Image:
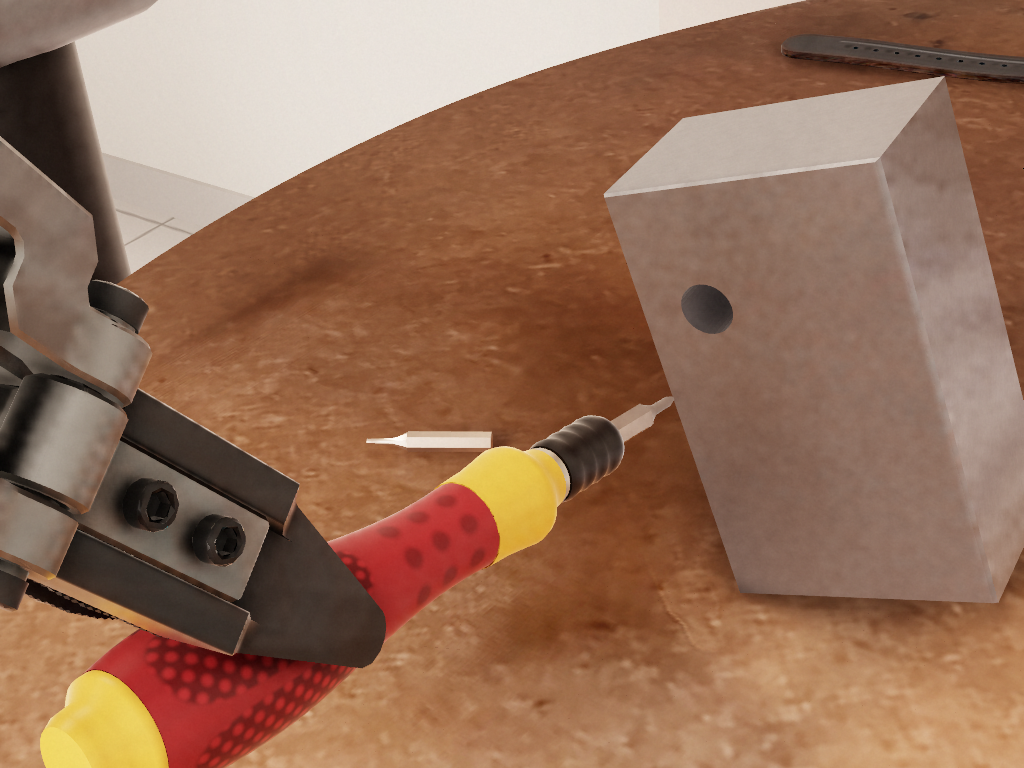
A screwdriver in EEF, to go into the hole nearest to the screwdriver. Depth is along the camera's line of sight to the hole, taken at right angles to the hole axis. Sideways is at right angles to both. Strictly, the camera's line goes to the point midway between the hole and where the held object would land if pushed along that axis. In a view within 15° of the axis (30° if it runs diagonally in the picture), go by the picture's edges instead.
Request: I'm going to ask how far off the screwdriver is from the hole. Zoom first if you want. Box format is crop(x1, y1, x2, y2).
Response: crop(460, 200, 810, 550)
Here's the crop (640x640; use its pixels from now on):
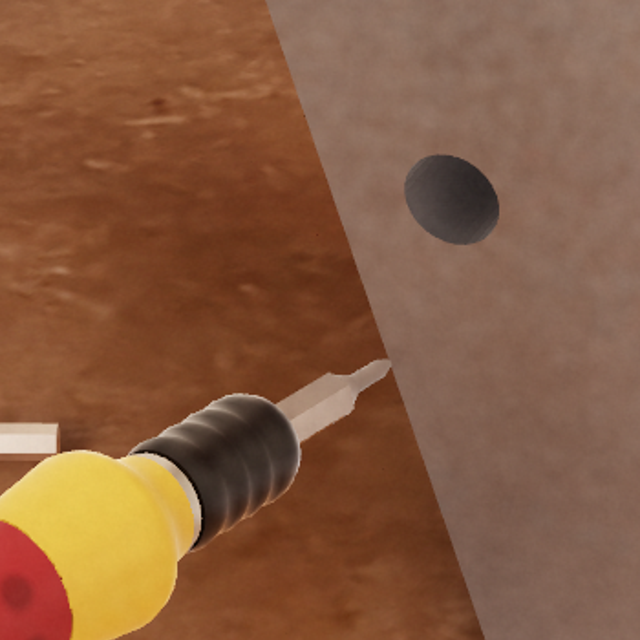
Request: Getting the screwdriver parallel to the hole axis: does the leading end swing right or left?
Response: left
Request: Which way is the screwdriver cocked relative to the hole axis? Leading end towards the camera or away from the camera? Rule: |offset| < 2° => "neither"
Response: away
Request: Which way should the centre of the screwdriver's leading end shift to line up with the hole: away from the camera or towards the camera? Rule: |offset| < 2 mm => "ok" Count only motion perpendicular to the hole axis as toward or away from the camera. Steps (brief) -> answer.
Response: Leading end at (389, 362), hole at (451, 199)
Gap along the axis ≈ 20.7 mm
Pushed straight in, it lands at (478, 252)
Its miss has a component of 23.3 px away from the camera
Scale that way ≈ 8.08 px/mm
Offset = 23.3 / 8.08 = 2.9 mm
Answer: towards
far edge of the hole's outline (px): (426, 231)
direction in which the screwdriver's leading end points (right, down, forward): [0.62, -0.33, 0.71]
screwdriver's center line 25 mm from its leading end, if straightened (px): (267, 513)
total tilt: 13°
